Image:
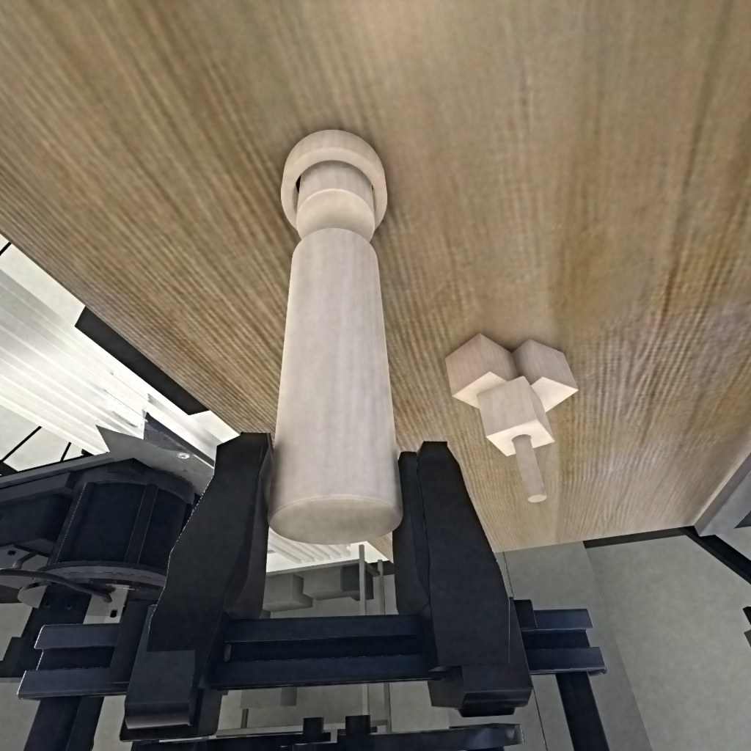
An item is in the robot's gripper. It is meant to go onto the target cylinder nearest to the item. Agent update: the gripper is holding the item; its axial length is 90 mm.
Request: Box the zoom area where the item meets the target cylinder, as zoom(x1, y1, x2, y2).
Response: zoom(30, 110, 480, 560)
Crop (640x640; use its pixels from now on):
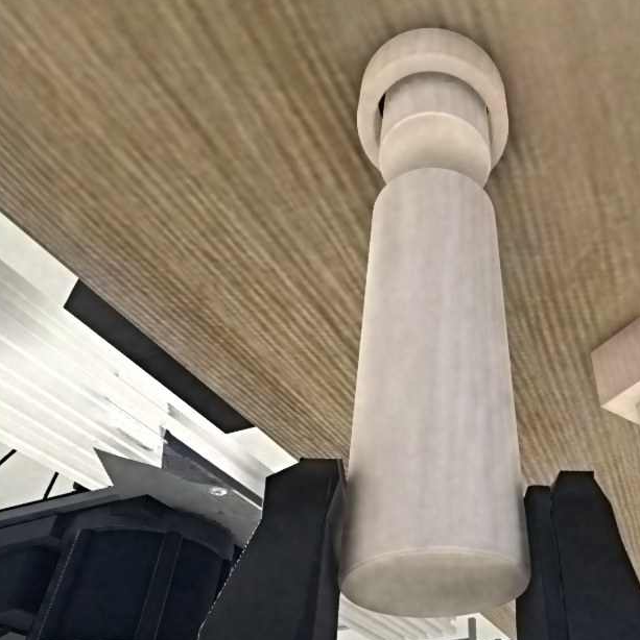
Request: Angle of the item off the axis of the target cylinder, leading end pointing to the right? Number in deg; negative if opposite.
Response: 0
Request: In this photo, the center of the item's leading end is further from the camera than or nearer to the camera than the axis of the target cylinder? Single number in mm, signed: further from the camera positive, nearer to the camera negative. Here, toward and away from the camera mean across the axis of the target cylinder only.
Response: 3.2
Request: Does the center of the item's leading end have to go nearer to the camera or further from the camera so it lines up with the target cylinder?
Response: nearer
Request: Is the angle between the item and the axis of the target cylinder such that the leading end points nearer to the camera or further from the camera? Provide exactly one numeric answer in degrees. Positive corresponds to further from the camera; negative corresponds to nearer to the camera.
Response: 1
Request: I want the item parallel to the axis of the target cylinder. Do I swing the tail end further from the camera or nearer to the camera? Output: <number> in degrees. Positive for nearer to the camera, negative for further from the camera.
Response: -1
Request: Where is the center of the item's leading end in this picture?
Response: x=434, y=220
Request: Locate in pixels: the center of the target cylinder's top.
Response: x=435, y=166
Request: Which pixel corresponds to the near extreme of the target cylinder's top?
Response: x=435, y=112
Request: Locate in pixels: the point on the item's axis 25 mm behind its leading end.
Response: x=434, y=292
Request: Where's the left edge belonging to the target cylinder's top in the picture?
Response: x=377, y=163
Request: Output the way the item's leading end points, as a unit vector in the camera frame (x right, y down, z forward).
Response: [-0.06, -0.78, 0.62]
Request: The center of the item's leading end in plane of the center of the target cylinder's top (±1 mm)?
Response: no
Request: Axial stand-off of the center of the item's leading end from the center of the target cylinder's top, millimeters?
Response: 18.3 mm
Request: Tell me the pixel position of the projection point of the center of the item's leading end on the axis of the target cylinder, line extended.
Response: x=434, y=210
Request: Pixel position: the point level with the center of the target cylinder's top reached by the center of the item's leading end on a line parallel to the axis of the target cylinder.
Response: x=435, y=176
